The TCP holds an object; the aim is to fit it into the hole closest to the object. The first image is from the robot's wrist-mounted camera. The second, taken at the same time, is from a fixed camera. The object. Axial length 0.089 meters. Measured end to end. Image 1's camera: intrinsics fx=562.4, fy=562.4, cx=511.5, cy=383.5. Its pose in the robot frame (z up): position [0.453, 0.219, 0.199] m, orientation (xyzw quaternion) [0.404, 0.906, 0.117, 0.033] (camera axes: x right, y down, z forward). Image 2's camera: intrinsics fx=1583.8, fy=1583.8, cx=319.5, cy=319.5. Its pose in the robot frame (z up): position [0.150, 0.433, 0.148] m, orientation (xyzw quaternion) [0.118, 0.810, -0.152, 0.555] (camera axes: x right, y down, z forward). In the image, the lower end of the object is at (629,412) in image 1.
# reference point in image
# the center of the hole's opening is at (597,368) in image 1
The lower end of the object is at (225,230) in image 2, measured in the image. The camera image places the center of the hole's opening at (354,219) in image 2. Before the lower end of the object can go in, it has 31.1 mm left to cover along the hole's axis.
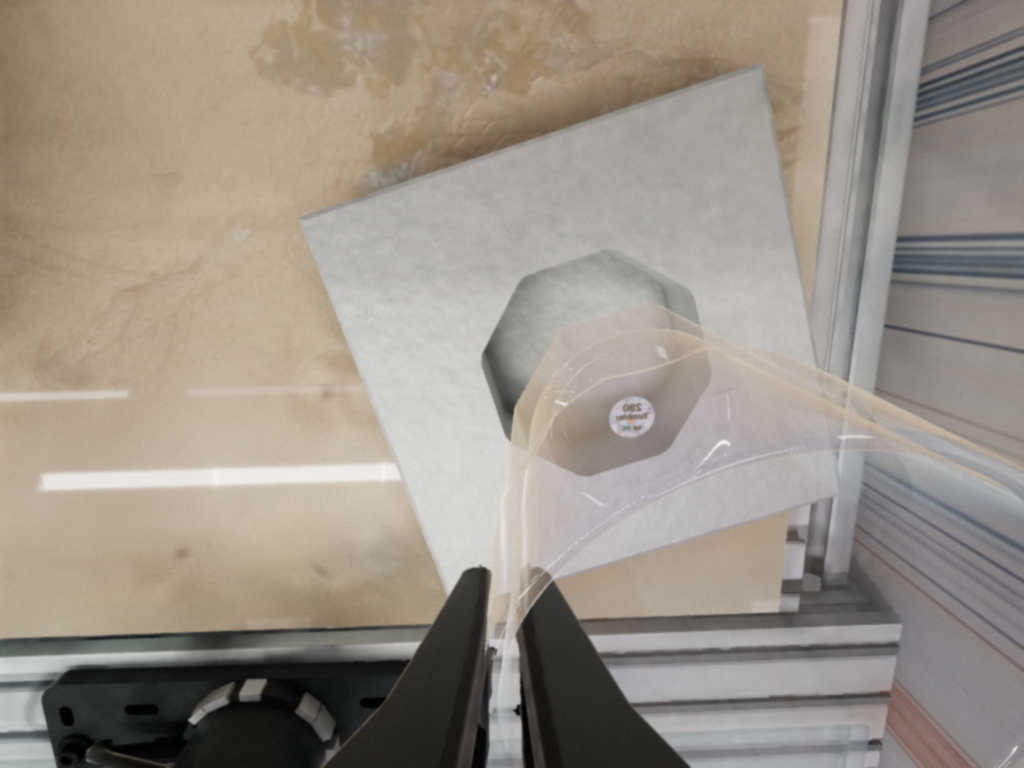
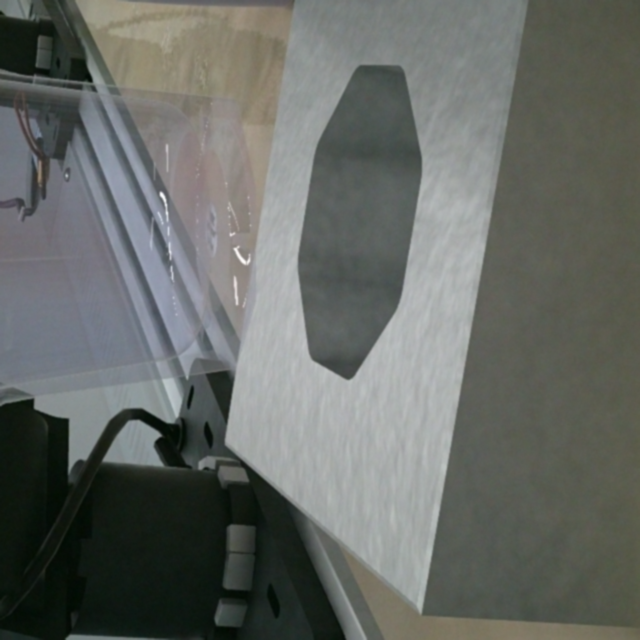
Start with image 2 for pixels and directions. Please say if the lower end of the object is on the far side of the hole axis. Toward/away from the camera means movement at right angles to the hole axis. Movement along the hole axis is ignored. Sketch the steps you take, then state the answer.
Image 2: leading end at (225,230), hole at (354,219)
Image 1: leading end at (629,412), hole at (597,368)
Let g be the gap along the axis, d the offset away from image 2's camera, and s the offset downward in image 2
s ≈ 6.8 mm
In image 2 it looks 28.7 mm out along the axis: 0.94 g + 0.35 d = 28.7
In image 1 it looks -1.3 mm across the axis (right is positive): -0.94 d - 0.35 s = -1.3
Solving: g = 31.0 mm, d = -1.1 mm
Final answer: no

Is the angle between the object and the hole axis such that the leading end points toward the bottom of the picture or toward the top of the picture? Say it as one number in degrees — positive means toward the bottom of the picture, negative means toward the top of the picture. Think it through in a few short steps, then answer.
Leading end at (225,230)
30 mm back along its center line: (93,232)
If it were straight, that would be at (95,211)
The difference has a component of 21.0 px toward the bottom of the picture
At about 4.51 px/mm, that's 21.0 / 4.51 = 4.7 mm
Its tail end leans asin(4.7 / 30) = 9° that way, so its leading end points toward the top of the picture
Final answer: -9

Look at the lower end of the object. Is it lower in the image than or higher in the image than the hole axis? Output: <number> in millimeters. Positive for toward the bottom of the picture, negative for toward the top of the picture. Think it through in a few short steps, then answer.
Leading end at (225,230), hole at (354,219)
Gap along the axis ≈ 31.1 mm
Pushed straight in, it lands at (351,248)
Its miss has a component of 28.9 px toward the bottom of the picture
Scale that way ≈ 4.27 px/mm
Offset = 28.9 / 4.27 = 6.8 mm
Final answer: +6.8

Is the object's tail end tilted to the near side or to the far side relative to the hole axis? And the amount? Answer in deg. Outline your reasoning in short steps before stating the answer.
Leading end at (225,230)
30 mm back along its center line: (93,232)
If it were straight, that would be at (95,211)
The difference has a component of 1.3 px to the far side
At about 0.9 px/mm, that's 1.3 / 0.9 = 1.4 mm
Its tail end leans asin(1.4 / 30) = 3° that way, so its leading end points to the near side
Final answer: 3° to the far side

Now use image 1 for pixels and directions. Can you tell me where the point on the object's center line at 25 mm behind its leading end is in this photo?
(653,458)

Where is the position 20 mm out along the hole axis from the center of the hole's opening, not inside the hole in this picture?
(609,382)

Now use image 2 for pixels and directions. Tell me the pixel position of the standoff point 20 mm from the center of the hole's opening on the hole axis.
(273,207)

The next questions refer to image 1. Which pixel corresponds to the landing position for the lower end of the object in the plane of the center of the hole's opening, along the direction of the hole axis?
(607,385)

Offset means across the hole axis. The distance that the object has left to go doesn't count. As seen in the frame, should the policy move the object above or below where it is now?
Above

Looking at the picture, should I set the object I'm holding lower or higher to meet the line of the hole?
higher

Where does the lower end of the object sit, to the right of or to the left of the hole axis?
right

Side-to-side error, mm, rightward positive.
3.5 mm
